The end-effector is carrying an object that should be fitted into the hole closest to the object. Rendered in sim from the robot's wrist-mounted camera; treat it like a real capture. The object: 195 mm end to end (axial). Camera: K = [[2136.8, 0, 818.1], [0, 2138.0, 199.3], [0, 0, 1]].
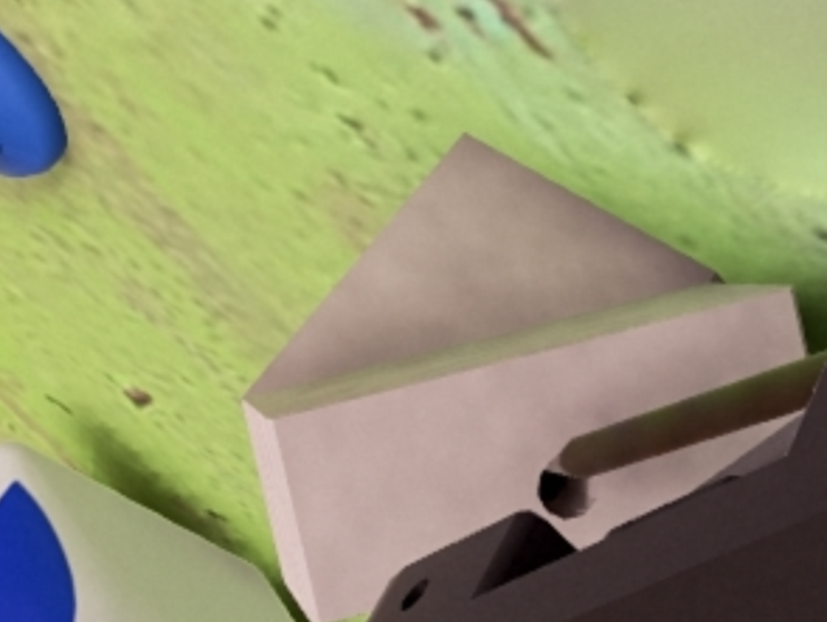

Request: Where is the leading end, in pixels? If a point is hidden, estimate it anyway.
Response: (544, 470)
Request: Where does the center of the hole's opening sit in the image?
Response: (568, 487)
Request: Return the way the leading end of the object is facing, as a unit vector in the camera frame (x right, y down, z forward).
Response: [-0.62, 0.26, 0.74]
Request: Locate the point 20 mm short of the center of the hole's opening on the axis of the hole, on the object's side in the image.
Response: (601, 502)
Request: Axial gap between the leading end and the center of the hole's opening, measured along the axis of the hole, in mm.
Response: Hard to tell when looking along the axis: roughly 0 to 20 mm. A side view would help.
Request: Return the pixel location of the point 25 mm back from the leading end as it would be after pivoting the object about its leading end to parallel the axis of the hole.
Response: (586, 488)
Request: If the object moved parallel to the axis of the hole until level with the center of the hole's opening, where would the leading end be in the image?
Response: (535, 466)
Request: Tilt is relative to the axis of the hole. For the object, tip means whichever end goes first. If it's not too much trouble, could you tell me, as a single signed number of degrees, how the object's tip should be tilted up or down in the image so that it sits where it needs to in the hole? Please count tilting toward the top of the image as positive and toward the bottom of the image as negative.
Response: +14°
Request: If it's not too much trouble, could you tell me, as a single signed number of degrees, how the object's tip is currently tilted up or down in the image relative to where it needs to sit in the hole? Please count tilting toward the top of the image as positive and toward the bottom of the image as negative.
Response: -14°
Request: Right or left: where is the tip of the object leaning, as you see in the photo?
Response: left
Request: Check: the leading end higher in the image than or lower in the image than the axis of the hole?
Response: Higher
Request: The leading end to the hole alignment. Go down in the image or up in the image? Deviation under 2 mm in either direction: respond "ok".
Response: Down
